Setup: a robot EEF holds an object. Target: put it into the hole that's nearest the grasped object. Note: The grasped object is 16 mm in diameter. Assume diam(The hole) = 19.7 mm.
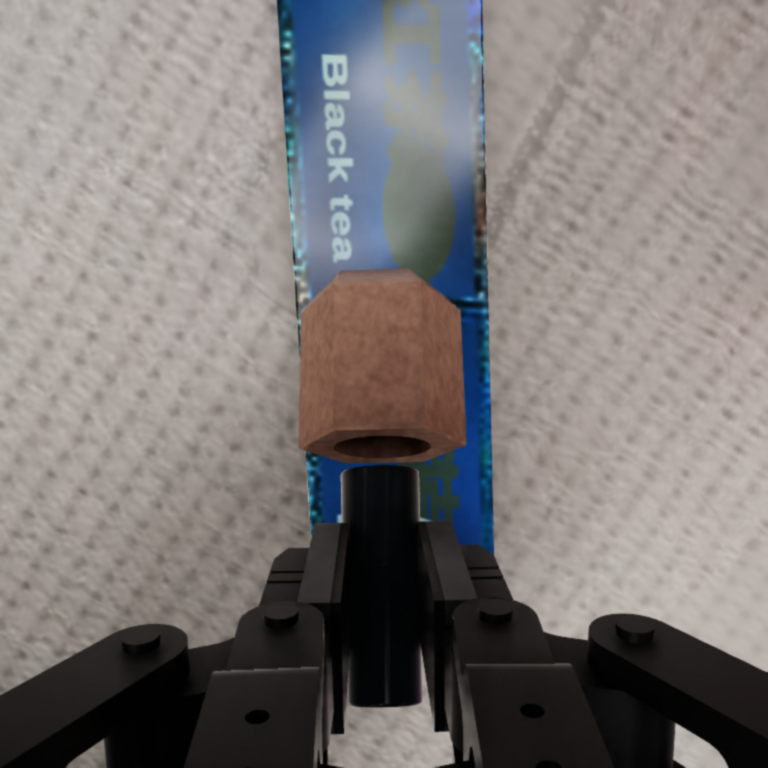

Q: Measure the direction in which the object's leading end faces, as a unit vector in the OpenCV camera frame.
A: [-0.02, -0.95, 0.30]

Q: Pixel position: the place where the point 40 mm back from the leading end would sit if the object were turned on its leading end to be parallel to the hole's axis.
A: (382,681)

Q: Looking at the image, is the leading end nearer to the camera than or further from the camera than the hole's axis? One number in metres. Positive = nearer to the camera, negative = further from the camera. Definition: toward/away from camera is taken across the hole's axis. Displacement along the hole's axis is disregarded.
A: -0.0025

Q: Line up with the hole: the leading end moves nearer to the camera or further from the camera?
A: nearer

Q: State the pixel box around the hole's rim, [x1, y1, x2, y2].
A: [333, 435, 430, 458]

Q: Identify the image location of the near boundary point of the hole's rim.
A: (382,435)

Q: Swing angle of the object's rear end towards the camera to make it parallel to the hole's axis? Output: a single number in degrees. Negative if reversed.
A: 1

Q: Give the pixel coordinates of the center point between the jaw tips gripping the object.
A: (384,583)

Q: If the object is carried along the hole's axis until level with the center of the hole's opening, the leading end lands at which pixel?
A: (379,450)

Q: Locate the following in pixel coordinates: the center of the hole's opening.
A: (382,447)

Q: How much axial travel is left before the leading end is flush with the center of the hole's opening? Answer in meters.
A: 0.0046 m

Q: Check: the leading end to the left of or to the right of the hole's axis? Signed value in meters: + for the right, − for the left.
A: -0.0006

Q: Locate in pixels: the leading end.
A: (379,472)

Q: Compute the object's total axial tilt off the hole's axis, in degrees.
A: 1°
